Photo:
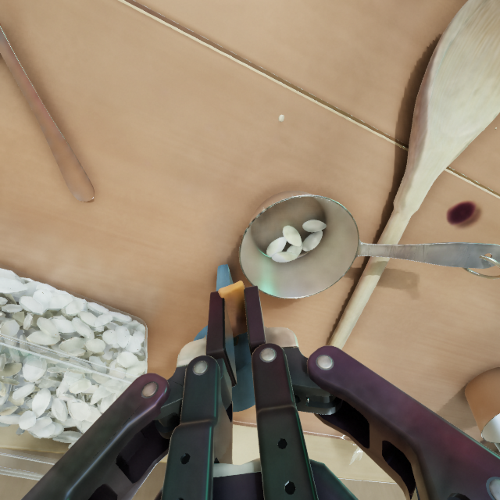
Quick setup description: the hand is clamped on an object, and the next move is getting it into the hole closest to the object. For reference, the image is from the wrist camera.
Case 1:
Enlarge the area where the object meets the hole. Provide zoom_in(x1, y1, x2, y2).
zoom_in(180, 260, 290, 370)
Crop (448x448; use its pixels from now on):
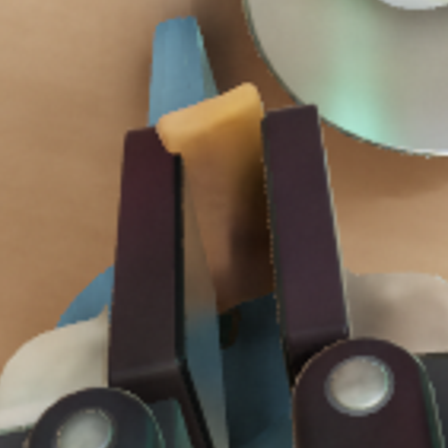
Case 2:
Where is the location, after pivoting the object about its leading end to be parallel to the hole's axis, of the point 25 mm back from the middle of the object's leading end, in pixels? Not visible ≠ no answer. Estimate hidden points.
(201, 149)
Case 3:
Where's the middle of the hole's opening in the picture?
(182, 340)
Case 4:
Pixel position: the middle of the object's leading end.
(248, 297)
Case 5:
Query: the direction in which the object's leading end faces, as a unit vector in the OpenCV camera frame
[0.13, 0.87, 0.48]
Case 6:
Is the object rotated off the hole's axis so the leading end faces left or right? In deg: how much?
left, 5°
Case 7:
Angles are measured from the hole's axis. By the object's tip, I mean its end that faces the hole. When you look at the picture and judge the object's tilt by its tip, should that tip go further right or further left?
The tip should go further right.
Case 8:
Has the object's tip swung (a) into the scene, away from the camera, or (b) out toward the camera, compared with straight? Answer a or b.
b
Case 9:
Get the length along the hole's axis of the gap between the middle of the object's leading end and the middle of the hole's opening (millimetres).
4 mm
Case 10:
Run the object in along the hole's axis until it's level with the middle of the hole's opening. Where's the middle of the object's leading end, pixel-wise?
(255, 320)
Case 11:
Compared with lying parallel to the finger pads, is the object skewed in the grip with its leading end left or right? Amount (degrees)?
left, 1°
